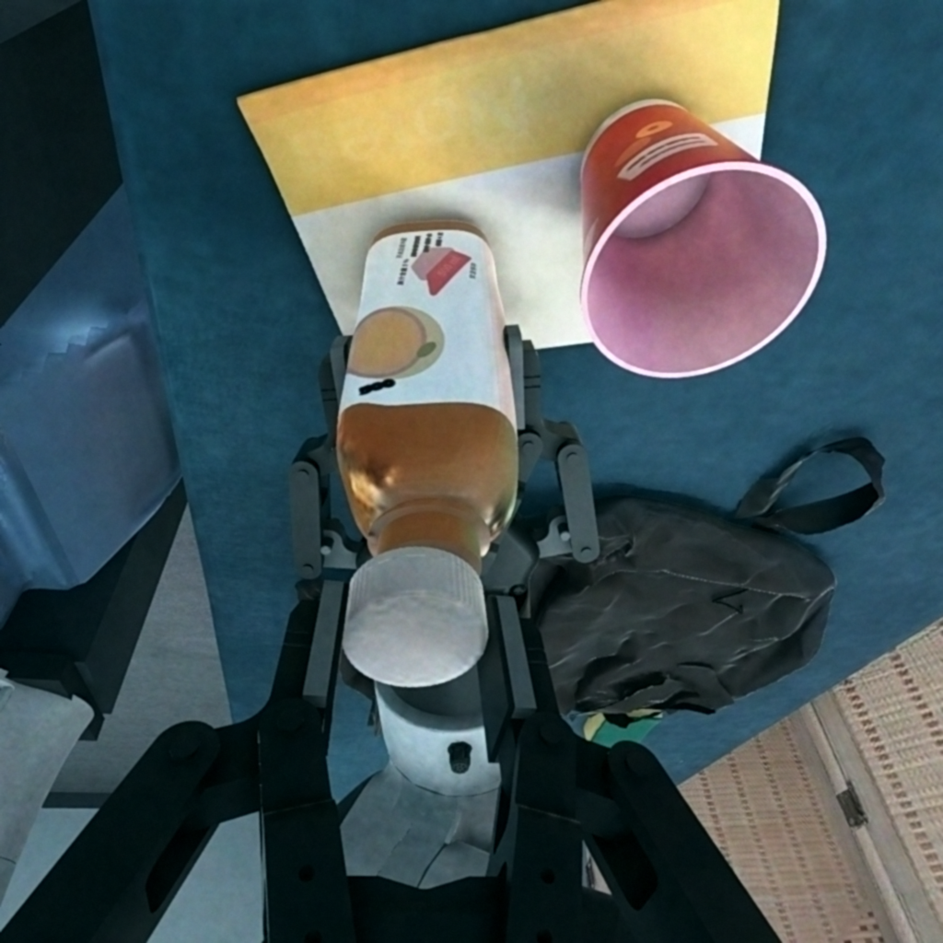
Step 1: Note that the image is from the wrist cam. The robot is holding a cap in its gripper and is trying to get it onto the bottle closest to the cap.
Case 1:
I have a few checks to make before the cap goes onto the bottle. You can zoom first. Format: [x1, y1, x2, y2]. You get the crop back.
[260, 440, 530, 710]
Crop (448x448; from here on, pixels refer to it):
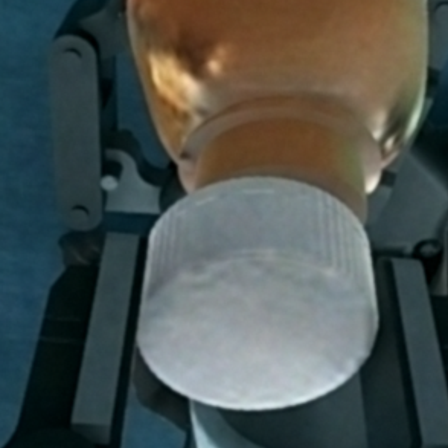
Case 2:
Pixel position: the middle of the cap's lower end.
(258, 259)
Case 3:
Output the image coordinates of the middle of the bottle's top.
(278, 217)
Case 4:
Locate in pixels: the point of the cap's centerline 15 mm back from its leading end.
(258, 328)
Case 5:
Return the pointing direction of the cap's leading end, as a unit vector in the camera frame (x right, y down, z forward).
[-0.07, -0.57, 0.82]
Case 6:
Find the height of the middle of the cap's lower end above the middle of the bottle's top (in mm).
10.1 mm
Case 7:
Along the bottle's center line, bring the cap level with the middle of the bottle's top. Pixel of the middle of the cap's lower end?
(259, 210)
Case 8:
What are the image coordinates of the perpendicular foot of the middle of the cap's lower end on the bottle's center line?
(278, 266)
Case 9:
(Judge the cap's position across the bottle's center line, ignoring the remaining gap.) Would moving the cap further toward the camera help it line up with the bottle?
No
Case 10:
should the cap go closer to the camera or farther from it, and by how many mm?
farther from the camera, 2.2 mm
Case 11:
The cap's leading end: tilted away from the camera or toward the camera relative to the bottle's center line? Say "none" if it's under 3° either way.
away
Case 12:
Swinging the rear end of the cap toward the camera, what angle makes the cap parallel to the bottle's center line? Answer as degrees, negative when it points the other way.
-13
